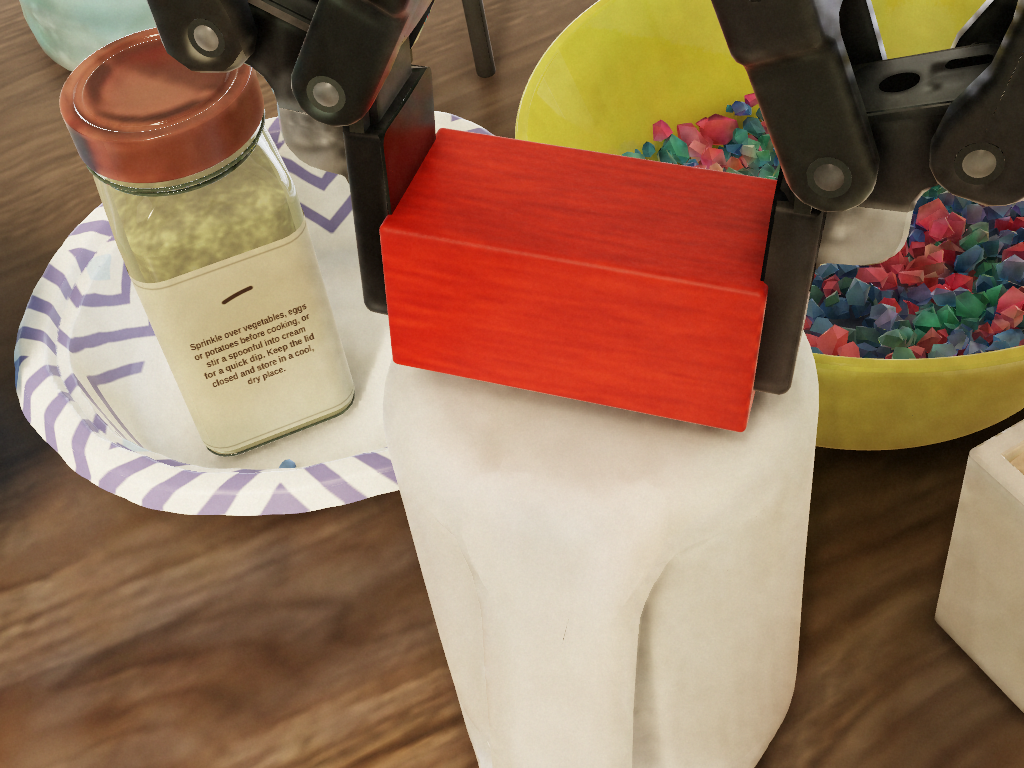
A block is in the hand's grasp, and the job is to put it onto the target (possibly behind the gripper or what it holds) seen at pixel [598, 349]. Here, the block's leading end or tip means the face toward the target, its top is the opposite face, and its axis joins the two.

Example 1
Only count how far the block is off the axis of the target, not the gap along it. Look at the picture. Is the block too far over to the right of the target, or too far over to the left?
left
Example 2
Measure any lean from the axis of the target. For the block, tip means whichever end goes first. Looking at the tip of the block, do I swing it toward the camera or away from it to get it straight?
Away
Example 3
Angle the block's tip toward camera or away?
away
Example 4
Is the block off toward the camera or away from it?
toward
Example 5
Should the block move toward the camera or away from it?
away
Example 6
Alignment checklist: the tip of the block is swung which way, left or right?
left
